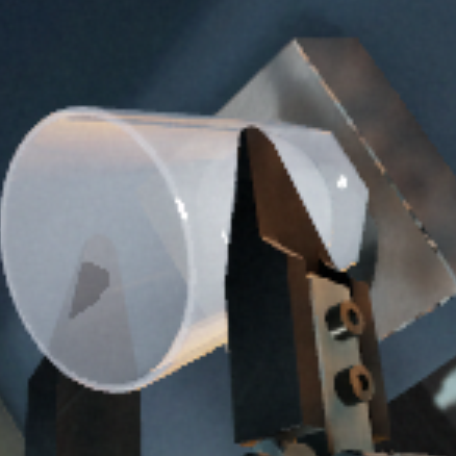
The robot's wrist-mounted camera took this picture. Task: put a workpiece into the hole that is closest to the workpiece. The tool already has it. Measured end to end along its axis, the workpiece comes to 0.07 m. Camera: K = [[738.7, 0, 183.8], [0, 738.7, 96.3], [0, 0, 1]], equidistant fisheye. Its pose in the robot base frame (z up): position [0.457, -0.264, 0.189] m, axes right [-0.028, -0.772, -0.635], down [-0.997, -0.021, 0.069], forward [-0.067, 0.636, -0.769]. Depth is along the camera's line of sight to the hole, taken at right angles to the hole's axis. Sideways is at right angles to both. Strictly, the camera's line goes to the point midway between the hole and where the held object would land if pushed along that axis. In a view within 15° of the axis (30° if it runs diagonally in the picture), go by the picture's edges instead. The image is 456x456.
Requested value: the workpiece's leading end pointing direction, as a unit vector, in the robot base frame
[-0.06, -0.02, -1.00]
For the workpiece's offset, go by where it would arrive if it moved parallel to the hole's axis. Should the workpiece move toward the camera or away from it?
away
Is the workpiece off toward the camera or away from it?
toward
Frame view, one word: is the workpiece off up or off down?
up
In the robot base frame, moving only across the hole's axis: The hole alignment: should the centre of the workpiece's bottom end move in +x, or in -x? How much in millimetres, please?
-x, 10.9 mm
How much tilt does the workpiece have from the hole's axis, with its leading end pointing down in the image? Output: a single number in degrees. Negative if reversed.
4
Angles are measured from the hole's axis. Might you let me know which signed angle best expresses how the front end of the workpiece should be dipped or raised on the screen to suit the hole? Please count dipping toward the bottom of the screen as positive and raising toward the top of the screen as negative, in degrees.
-4°
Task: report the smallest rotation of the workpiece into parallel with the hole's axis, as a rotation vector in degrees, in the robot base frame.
[1, -4, 0]
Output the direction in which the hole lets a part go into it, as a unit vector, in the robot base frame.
[0.00, 0.00, -1.00]
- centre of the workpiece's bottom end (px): [296, 205]
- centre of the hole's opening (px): [297, 243]
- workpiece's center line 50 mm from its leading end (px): [159, 237]
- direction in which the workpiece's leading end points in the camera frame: [0.65, -0.01, 0.76]
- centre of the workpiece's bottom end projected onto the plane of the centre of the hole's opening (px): [303, 203]
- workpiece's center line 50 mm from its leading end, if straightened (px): [162, 253]
